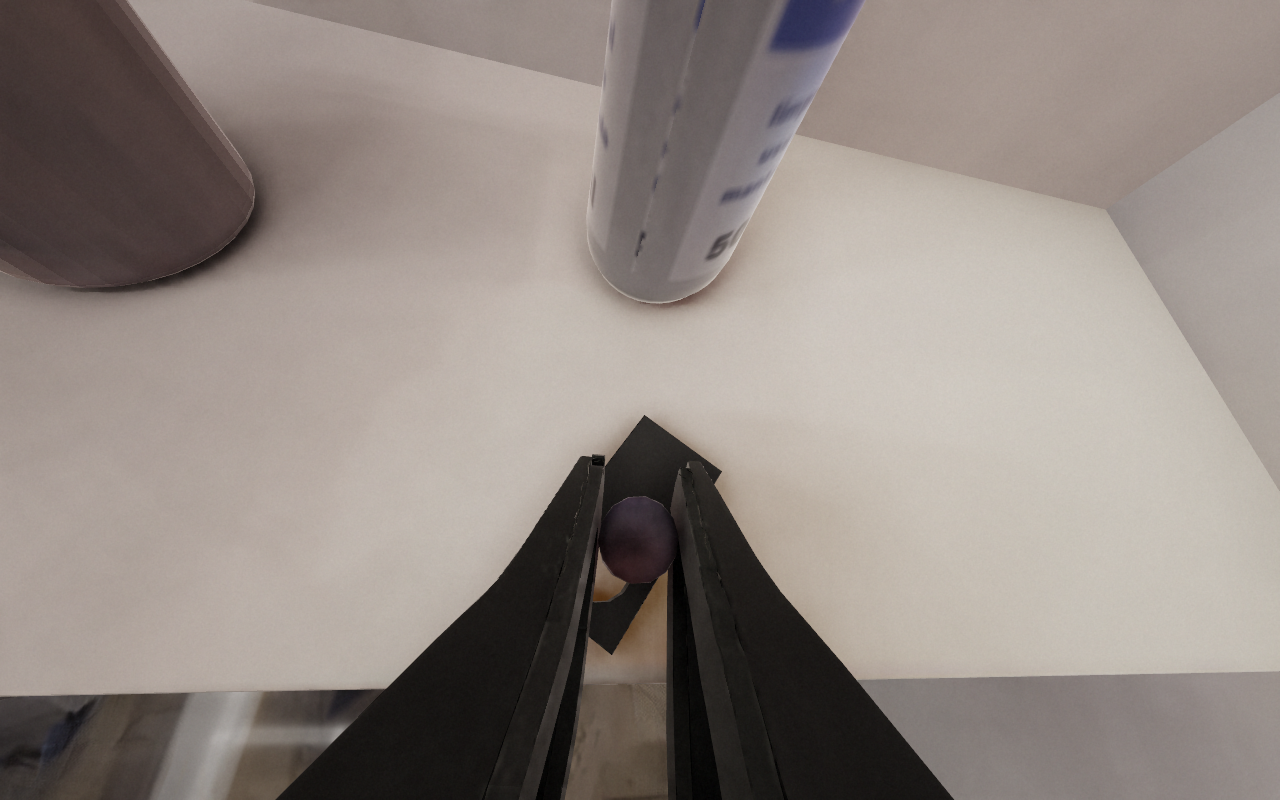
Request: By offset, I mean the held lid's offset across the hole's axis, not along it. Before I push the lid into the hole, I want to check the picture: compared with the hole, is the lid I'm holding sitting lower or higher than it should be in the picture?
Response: higher
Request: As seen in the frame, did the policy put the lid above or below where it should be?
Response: Above
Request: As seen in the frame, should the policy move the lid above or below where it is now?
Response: Below
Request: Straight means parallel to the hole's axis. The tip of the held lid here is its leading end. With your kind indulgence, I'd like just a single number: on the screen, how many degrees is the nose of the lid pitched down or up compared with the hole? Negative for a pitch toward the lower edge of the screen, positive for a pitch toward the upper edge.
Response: +2°
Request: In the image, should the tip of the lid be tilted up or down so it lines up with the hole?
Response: down
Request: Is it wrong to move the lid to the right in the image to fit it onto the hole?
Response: Yes
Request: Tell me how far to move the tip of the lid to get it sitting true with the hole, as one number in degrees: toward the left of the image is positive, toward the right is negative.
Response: 8°
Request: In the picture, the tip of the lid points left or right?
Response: right
